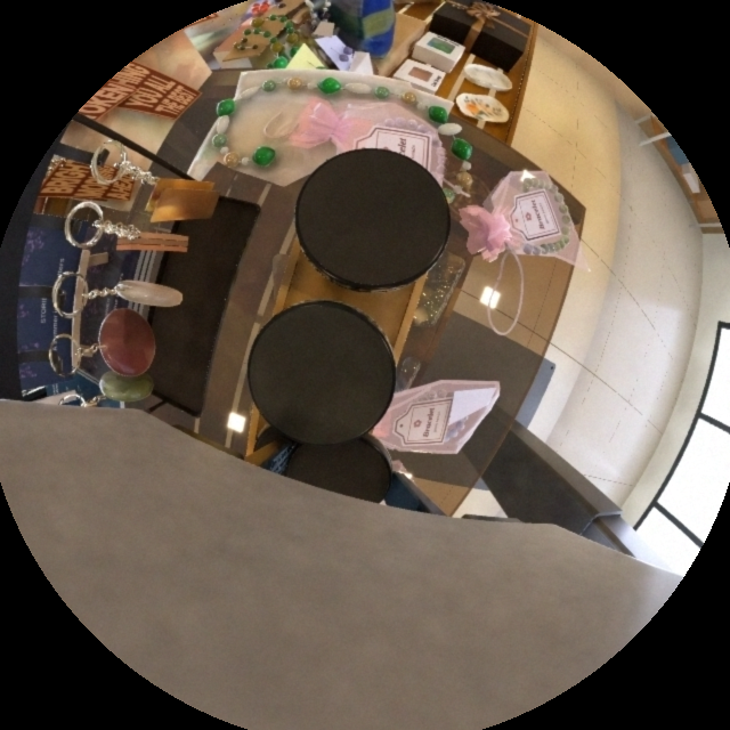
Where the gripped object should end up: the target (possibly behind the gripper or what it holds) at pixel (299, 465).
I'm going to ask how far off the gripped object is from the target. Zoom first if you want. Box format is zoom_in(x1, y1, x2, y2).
zoom_in(180, 280, 500, 600)
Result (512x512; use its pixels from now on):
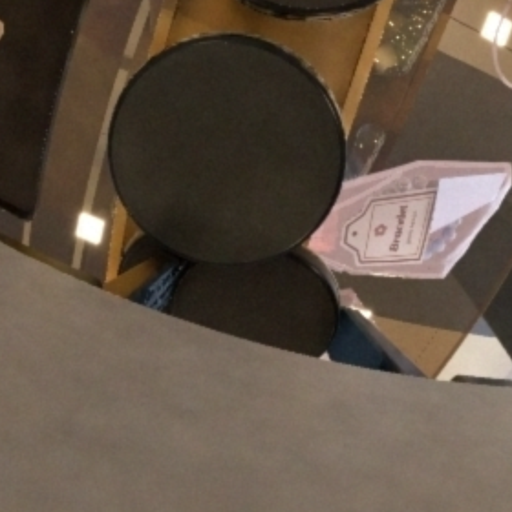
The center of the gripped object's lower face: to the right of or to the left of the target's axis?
Right
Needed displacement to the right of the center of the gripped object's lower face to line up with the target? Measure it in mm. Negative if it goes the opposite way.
-26.2
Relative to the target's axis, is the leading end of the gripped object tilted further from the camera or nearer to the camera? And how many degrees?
Further, 1°
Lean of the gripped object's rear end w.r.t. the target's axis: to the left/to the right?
Left
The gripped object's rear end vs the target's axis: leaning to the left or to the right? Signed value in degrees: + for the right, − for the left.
-4
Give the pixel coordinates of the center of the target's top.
[190, 297]
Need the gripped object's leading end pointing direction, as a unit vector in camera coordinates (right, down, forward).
[0.01, -0.20, 0.98]
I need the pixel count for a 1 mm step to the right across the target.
2.4
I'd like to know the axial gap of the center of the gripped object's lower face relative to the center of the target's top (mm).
4.1 mm
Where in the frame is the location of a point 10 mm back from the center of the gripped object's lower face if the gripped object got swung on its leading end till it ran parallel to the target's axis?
[254, 320]
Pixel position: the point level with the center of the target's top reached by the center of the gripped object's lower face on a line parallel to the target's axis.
[255, 299]
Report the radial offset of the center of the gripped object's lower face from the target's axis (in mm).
26.8 mm
